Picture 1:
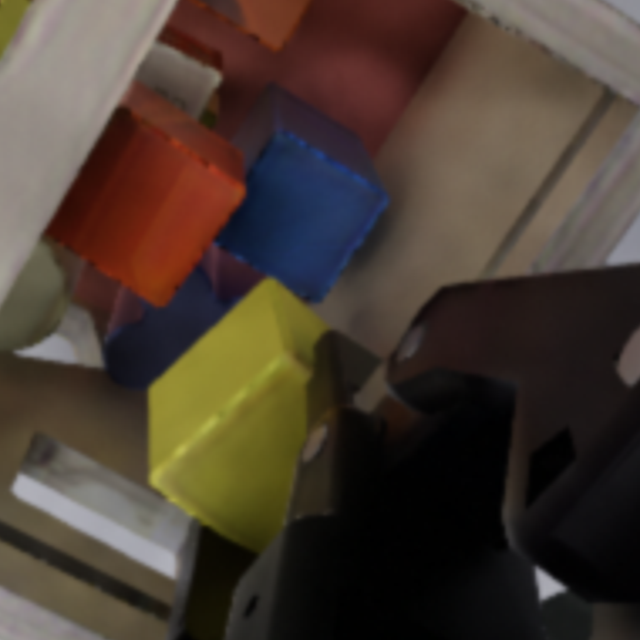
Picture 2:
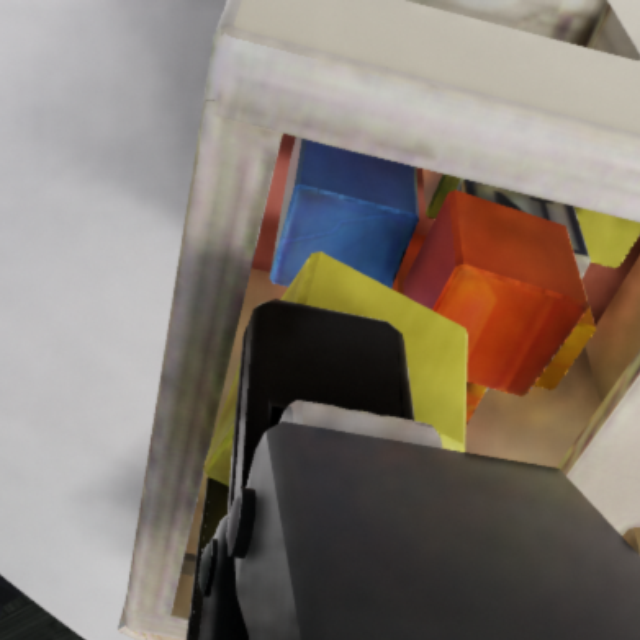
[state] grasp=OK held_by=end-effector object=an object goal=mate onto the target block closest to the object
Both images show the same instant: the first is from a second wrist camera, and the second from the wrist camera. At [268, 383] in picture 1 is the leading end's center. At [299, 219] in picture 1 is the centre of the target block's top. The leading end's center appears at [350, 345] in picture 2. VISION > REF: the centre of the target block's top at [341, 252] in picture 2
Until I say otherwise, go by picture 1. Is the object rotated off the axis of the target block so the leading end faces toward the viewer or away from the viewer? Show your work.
If it were straight, the object would be seen about 26° from end-on
It's seen about 30° from end-on
Its back end leans 30 - 26 = 4° away from the viewer, so its leading end points toward the viewer
So: Toward
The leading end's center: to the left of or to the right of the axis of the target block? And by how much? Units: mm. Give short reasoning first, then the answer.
Leading end at [268, 383], target block at [299, 219]
Gap along the axis ≈ 49.7 mm
Pushed straight on, it lands at [261, 283]
Its miss has a component of 44.9 px to the left
Scale that way ≈ 4.64 px/mm
Offset = 44.9 / 4.64 = 9.7 mm
So: 9.7 mm left
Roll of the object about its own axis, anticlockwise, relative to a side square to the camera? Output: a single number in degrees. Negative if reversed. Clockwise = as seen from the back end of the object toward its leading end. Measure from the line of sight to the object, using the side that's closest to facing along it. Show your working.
Across its leading end, its midline runs from [206, 439] to [330, 325]
Square to the camera, that would run from [182, 402] to [352, 364]
So it's rolled about 34° anticlockwise
So: 34
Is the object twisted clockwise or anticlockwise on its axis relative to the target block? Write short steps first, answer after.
Across its leading end, its midline runs from [206, 439] to [330, 325]
Matched to the target block, that would run from [222, 449] to [315, 315]
So it's rolled about 13° clockwise
So: Clockwise
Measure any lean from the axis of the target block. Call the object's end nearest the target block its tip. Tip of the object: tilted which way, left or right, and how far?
4° to the left
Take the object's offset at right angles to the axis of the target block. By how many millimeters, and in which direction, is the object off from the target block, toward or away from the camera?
13.5 mm away from the camera
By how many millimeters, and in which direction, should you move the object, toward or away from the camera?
13.5 mm toward the camera
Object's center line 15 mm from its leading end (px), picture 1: [277, 429]
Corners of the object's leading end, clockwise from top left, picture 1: [144, 389], [270, 271], [388, 378], [265, 488]
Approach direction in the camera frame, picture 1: [-0.03, -0.28, 0.96]
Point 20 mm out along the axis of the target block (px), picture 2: [337, 306]
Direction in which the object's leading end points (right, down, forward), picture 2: [0.15, -0.62, 0.77]
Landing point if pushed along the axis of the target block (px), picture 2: [357, 193]
